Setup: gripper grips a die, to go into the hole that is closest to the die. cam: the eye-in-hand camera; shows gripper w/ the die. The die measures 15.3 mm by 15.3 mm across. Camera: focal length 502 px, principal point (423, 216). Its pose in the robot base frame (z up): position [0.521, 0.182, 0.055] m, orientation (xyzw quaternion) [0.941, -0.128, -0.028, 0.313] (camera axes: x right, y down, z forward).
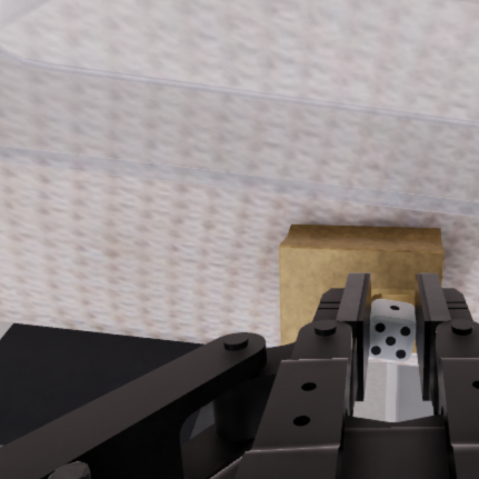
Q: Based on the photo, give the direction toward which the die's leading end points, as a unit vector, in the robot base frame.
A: [-0.13, -0.36, -0.92]
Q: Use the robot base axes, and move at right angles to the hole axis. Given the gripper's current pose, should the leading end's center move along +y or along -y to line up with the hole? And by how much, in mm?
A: -y, 5.0 mm
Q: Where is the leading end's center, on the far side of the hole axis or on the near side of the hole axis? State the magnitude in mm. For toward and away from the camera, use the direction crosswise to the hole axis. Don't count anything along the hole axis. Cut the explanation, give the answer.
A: Near side, 5.5 mm
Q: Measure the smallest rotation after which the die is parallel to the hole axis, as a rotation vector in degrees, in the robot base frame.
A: [-1, -1, 1]
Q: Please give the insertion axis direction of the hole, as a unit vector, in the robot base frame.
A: [-0.10, -0.37, -0.92]
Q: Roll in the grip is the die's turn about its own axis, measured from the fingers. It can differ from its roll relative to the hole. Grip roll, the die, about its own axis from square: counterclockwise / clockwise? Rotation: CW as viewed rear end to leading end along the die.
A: Clockwise
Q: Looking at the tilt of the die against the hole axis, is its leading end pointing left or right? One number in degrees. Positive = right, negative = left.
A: -2
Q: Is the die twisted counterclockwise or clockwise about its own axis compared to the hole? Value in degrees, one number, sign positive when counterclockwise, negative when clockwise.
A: -8
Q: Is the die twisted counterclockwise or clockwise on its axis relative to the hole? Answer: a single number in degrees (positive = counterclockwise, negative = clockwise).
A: -8
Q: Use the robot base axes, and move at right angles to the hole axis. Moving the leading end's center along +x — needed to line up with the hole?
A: No
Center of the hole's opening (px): (392, 316)
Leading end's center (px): (390, 318)
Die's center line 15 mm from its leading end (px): (390, 340)
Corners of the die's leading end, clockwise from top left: (372, 295), (416, 302), (408, 341), (365, 335)
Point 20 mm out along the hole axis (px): (391, 343)
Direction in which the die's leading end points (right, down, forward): [-0.06, -0.25, 0.97]
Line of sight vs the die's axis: 26°
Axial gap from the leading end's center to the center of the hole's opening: 13.7 mm
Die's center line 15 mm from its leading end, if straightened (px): (389, 340)
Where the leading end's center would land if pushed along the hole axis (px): (392, 302)
